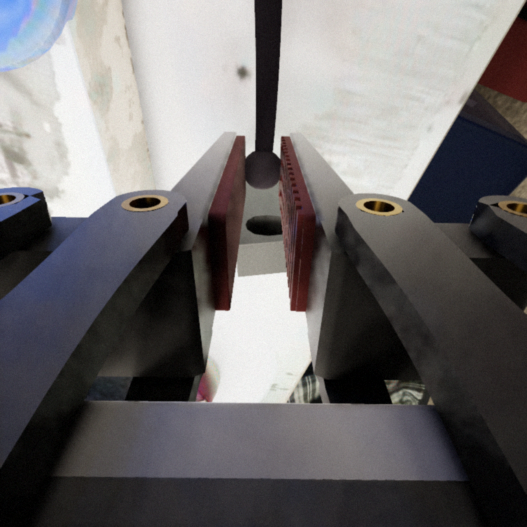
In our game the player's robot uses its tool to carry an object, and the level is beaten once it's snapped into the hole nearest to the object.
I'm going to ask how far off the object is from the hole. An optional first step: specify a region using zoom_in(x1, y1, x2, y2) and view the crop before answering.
zoom_in(110, 0, 410, 300)
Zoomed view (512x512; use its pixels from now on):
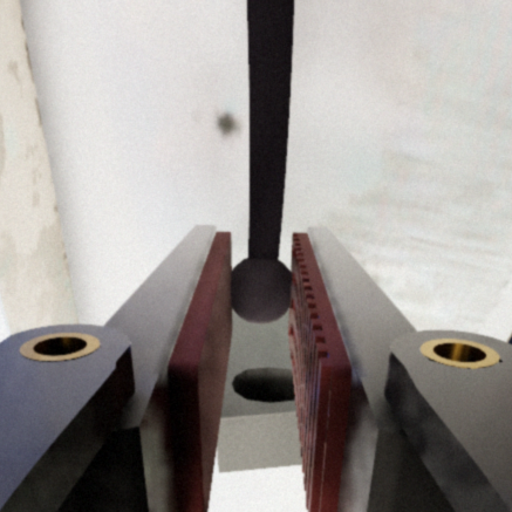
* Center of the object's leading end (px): x=260, y=322
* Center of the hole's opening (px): x=270, y=384
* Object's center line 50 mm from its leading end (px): x=262, y=38
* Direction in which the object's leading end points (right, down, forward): [-0.01, 0.80, 0.60]
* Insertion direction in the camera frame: [-0.01, 0.75, 0.67]
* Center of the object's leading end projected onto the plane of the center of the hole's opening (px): x=260, y=398
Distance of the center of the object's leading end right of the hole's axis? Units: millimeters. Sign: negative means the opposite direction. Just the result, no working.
-2.4
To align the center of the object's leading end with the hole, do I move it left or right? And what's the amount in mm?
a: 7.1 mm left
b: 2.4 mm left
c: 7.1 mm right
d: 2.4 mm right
d
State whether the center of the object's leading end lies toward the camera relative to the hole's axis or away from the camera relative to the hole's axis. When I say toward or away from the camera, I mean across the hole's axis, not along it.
Toward
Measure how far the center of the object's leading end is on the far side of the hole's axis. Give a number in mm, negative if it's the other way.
-6.2
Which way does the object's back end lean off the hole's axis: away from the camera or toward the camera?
Away
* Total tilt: 5 degrees
